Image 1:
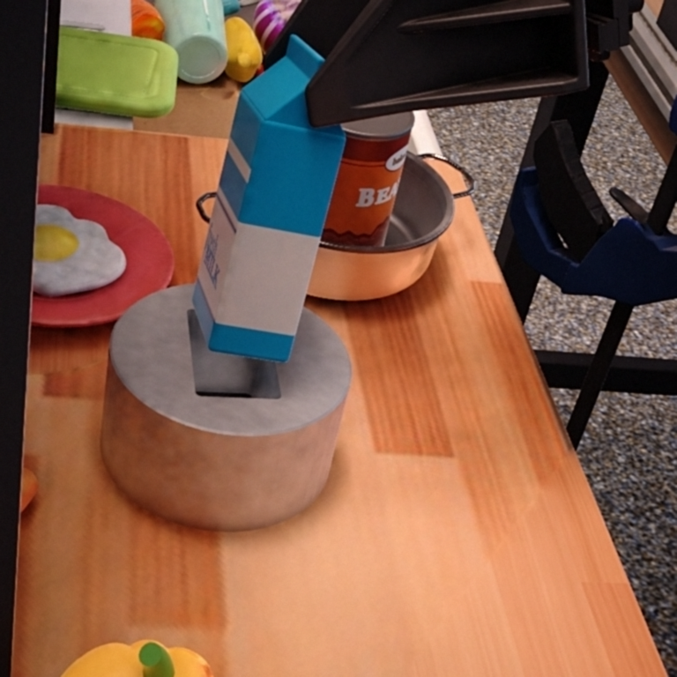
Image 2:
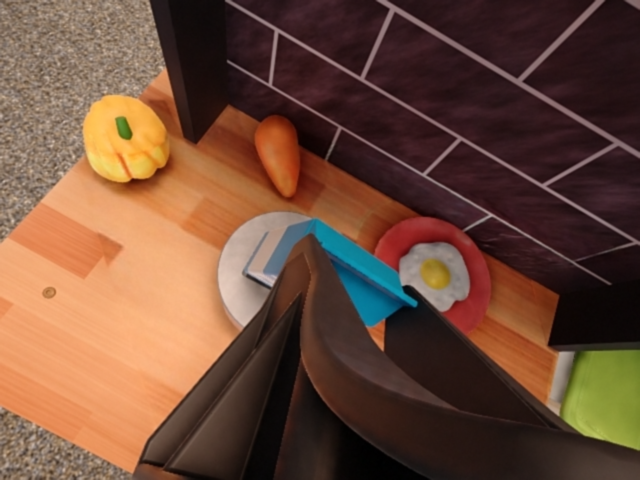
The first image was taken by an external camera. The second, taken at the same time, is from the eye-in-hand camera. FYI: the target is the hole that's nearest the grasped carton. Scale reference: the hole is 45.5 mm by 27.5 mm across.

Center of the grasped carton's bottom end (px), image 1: [237, 332]
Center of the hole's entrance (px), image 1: [232, 352]
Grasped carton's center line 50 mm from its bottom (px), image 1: [273, 185]
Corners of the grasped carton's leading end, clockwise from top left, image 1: [190, 302], [264, 314], [288, 365], [207, 352]
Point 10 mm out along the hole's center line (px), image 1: [236, 328]
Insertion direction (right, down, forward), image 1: [-0.18, 0.79, 0.59]
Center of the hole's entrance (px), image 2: [285, 272]
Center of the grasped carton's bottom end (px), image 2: [286, 269]
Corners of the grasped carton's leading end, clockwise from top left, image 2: [265, 230], [327, 268], [307, 307], [242, 270]
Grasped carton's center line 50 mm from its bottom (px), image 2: [321, 272]
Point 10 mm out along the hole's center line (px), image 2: [288, 268]
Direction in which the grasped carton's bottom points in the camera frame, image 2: [-0.39, 0.05, 0.92]
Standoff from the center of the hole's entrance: 0.008 m
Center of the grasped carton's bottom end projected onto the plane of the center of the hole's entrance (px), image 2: [285, 272]
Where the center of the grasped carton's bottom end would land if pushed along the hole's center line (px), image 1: [234, 353]
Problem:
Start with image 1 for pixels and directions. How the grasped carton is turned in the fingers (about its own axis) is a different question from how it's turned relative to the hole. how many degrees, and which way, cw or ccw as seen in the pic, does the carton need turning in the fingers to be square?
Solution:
5° ccw
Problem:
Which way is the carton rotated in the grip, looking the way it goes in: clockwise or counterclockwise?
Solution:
clockwise
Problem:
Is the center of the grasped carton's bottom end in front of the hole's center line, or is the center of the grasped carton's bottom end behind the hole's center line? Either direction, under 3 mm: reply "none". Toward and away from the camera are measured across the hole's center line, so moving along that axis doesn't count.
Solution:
none
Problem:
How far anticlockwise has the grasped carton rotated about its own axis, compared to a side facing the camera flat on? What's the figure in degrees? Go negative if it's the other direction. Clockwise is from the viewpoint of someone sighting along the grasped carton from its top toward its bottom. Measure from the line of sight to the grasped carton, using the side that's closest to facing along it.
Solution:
+14
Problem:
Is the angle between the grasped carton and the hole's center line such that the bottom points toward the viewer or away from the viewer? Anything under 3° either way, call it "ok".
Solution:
Toward
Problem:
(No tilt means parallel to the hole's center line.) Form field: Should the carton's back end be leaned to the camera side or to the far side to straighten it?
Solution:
The back end should be leaned 17° to the camera side.
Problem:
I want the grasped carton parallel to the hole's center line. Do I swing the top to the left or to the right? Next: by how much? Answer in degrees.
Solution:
Left, 4°
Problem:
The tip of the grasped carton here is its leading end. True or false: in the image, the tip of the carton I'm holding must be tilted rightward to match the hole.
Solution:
True
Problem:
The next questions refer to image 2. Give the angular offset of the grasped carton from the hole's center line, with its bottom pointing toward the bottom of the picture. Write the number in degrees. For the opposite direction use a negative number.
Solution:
-13
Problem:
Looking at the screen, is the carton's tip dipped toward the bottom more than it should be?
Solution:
No
